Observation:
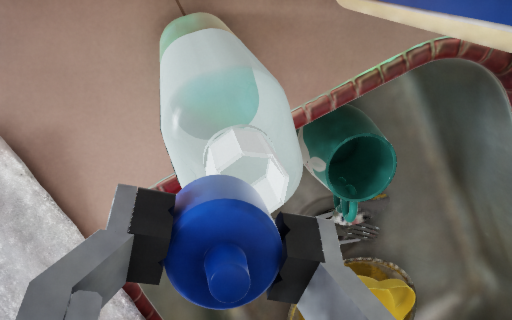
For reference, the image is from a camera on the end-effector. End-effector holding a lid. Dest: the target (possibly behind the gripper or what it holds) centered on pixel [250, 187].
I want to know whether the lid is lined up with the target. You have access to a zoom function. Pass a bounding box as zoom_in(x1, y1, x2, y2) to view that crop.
zoom_in(50, 20, 350, 320)
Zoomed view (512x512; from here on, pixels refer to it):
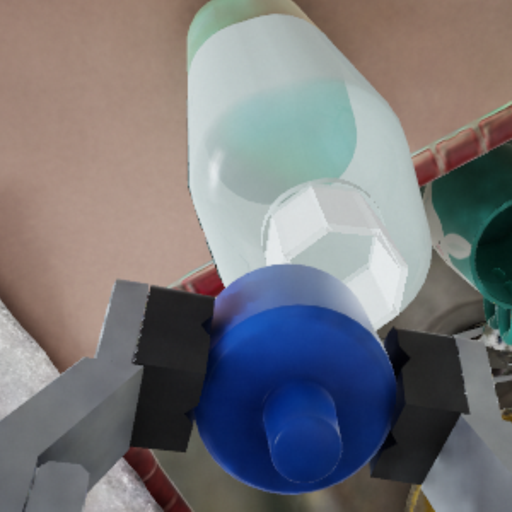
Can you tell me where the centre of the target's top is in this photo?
(343,285)
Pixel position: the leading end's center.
(285,345)
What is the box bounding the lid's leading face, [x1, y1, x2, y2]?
[198, 262, 371, 424]
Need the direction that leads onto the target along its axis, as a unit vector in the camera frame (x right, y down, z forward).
[-0.18, -0.37, 0.91]
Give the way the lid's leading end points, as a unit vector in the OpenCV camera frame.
[-0.14, -0.23, 0.96]
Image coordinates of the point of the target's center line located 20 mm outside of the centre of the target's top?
(365,341)
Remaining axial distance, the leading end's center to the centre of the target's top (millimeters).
5.5 mm
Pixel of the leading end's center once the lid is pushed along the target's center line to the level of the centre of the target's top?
(282,330)
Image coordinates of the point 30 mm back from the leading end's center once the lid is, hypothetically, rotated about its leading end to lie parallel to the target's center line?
(309,452)
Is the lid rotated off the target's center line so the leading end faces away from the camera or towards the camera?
away
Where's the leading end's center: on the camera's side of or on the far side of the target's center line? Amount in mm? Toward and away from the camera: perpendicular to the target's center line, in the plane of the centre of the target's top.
far side, 4.8 mm
